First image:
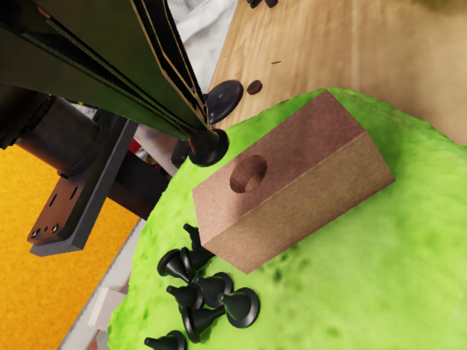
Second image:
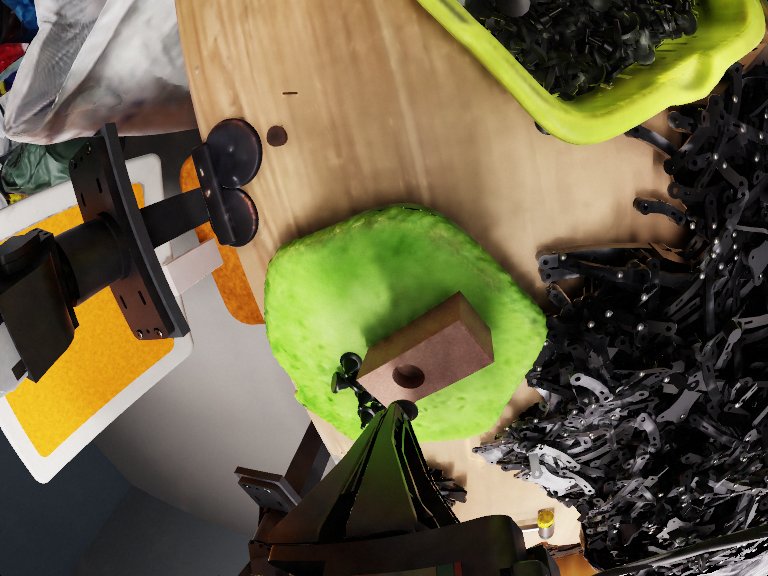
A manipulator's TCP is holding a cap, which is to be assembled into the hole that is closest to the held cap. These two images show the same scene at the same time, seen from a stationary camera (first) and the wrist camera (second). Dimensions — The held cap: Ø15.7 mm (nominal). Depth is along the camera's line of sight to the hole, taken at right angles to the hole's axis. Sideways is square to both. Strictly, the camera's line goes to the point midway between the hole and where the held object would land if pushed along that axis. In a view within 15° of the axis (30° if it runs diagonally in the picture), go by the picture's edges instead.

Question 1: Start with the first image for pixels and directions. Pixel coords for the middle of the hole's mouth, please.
[247, 173]
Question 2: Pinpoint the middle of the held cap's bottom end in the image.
[211, 150]
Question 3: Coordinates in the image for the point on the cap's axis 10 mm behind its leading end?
[196, 132]
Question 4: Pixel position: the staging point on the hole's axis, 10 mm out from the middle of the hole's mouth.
[232, 159]
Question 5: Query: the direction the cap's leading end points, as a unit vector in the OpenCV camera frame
[0.47, 0.55, 0.69]
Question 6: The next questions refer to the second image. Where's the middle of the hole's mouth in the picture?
[408, 376]
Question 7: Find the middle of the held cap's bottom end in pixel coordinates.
[402, 409]
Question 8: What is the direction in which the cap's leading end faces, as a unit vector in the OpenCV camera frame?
[0.05, -0.44, 0.90]
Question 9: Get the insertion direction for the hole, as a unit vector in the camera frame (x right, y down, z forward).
[0.20, -0.44, 0.87]
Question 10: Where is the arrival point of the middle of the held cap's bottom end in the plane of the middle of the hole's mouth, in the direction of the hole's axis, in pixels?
[408, 381]
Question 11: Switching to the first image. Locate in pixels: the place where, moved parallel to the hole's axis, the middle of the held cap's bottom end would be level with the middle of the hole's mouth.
[245, 181]
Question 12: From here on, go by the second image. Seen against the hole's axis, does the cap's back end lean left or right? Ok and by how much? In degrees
8.7° right
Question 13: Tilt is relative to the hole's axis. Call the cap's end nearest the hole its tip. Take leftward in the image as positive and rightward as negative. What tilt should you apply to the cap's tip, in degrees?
-8.7°
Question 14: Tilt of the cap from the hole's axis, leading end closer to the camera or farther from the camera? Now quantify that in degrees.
2.2° farther
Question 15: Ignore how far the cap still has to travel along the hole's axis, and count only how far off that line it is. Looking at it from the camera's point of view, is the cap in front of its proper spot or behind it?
behind
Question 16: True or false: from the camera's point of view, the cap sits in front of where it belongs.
False
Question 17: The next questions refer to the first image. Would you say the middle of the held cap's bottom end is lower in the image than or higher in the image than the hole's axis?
lower
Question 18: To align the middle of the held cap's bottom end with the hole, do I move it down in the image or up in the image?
up
